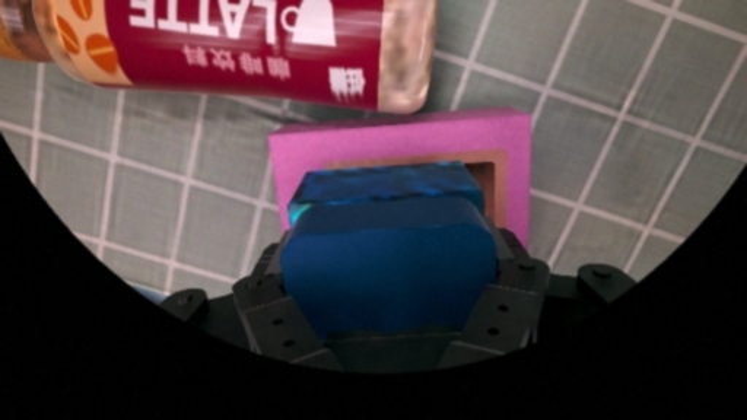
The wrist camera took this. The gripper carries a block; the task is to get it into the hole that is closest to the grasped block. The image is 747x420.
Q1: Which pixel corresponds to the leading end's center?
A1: (388,238)

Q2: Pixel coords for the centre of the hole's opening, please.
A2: (418,240)

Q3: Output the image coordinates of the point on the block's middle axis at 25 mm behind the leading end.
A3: (389,265)

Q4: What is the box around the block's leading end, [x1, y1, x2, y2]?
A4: [304, 160, 463, 306]

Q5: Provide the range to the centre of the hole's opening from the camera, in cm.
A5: 19.8 cm

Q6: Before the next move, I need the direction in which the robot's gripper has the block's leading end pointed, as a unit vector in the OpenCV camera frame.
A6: [0.01, -0.35, 0.94]

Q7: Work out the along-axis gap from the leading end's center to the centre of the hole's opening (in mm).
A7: 7

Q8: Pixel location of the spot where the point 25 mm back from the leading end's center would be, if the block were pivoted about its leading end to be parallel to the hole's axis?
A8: (388,262)

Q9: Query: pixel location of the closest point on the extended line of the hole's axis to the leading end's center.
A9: (419,246)

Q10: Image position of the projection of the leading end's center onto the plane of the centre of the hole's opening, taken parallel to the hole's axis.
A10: (388,232)

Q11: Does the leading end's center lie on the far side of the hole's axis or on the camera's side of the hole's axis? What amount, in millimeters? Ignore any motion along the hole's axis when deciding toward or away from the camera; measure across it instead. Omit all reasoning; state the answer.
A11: 5 mm to the camera's side

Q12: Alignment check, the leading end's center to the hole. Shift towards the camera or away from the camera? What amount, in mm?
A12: 5 mm away

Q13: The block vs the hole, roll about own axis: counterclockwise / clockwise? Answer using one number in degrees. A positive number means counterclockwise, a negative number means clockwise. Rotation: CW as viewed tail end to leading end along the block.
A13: 0

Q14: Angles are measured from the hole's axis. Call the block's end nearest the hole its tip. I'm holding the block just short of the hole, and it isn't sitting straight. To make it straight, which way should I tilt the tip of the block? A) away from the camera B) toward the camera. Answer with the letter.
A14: A

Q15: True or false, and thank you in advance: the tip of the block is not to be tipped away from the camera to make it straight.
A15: False

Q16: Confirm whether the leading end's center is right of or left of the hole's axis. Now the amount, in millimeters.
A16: 13 mm left
